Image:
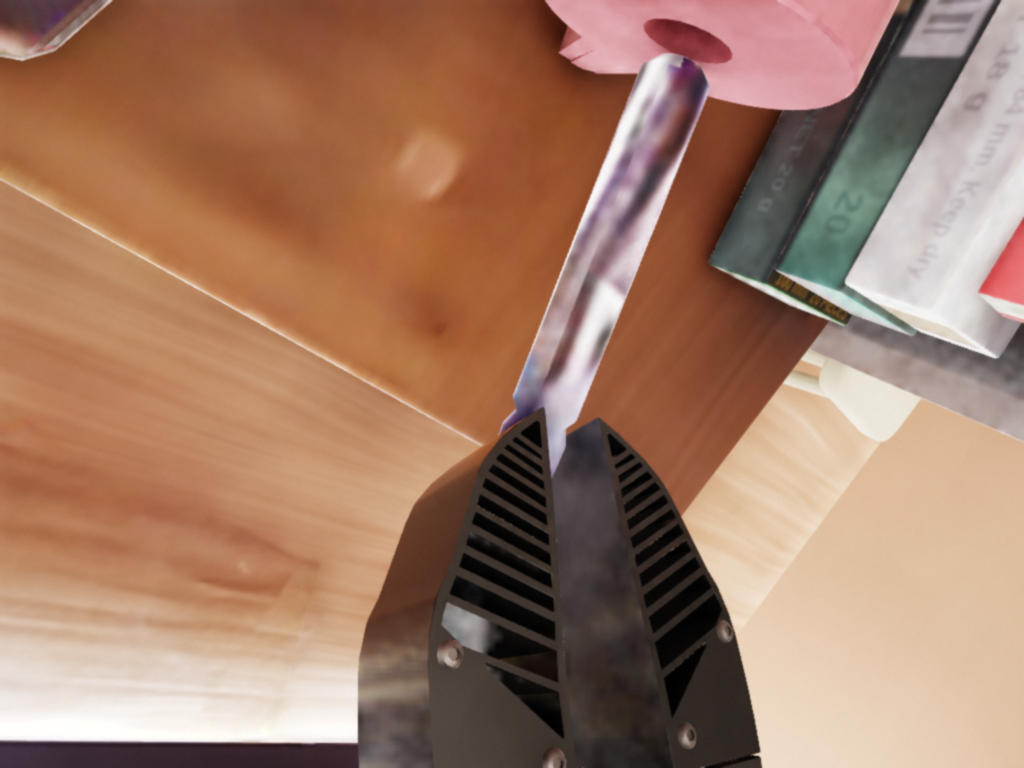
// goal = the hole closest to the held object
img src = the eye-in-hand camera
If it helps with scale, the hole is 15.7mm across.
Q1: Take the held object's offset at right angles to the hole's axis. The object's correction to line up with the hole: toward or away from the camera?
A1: Toward
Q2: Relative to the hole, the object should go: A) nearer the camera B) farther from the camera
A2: A
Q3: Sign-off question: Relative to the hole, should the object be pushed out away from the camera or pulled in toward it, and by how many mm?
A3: In toward the camera, 5 mm
